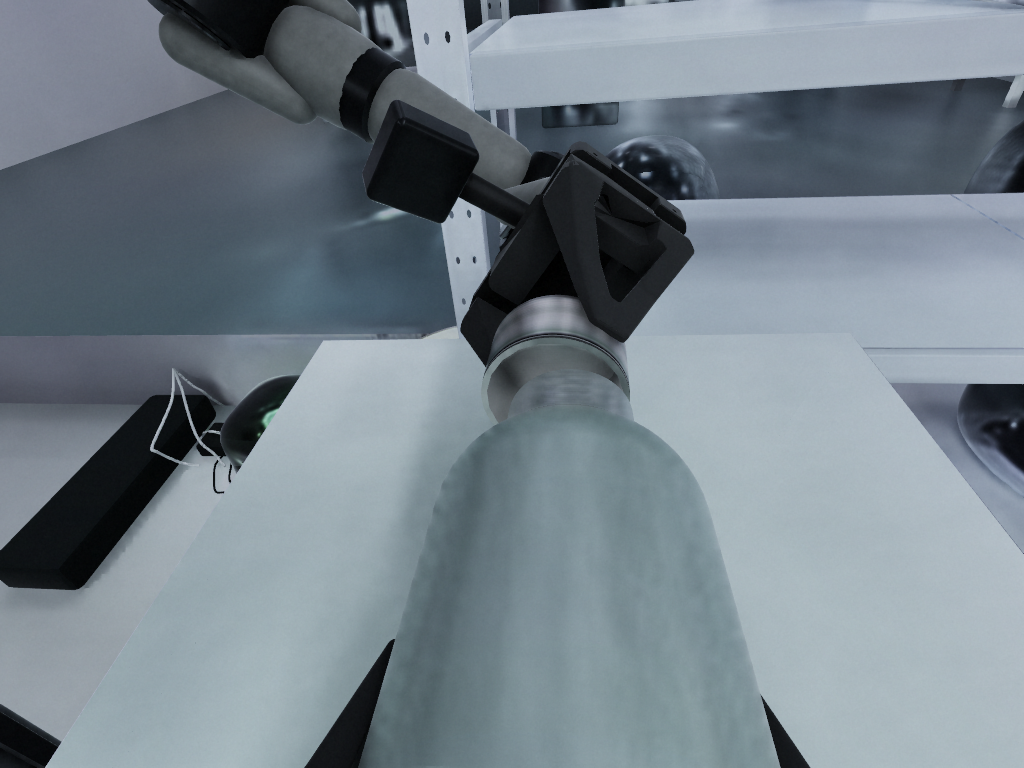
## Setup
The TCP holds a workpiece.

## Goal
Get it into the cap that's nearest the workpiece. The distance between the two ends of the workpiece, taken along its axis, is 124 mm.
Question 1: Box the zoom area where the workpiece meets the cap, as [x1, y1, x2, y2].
[280, 168, 880, 768]
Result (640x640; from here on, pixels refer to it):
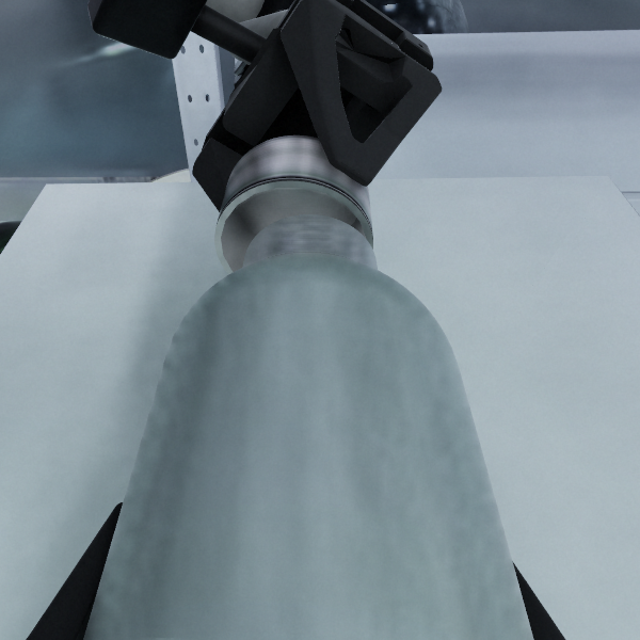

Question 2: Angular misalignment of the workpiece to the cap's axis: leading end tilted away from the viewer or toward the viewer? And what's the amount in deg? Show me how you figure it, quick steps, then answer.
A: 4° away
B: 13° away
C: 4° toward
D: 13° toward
Leading end at (309, 270)
50 mm back along its center line: (307, 397)
If it were straight, that would be at (302, 406)
The difference has a component of 8.8 px toward the viewer
At about 2.43 px/mm, that's 8.8 / 2.43 = 3.6 mm
Its rear end leans asin(3.6 / 50) = 4° that way, so its leading end points away from the viewer
Answer: A

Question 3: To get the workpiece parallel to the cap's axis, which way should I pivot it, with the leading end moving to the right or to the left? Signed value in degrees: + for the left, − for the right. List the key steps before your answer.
Leading end at (309, 270)
50 mm back along its center line: (307, 397)
If it were straight, that would be at (302, 406)
The difference has a component of 4.0 px to the right
At about 4.1 px/mm, that's 4.0 / 4.1 = 1.0 mm
Its rear end leans asin(1.0 / 50) = 1° that way, so its leading end points to the left
Answer: -1

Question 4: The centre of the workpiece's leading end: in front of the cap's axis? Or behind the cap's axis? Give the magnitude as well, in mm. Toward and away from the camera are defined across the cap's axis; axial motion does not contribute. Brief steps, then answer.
Leading end at (309, 270), cap at (292, 247)
Gap along the axis ≈ 6.9 mm
Pushed straight in, it lands at (309, 255)
Its miss has a component of 7.7 px away from the viewer
Scale that way ≈ 2.34 px/mm
Offset = 7.7 / 2.34 = 3.3 mm
Answer: behind, 3.3 mm

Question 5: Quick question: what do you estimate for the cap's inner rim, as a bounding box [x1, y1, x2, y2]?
[221, 187, 367, 298]

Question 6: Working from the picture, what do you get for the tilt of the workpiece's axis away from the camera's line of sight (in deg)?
38°

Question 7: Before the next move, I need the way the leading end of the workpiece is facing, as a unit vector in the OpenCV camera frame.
[0.10, -0.56, 0.82]
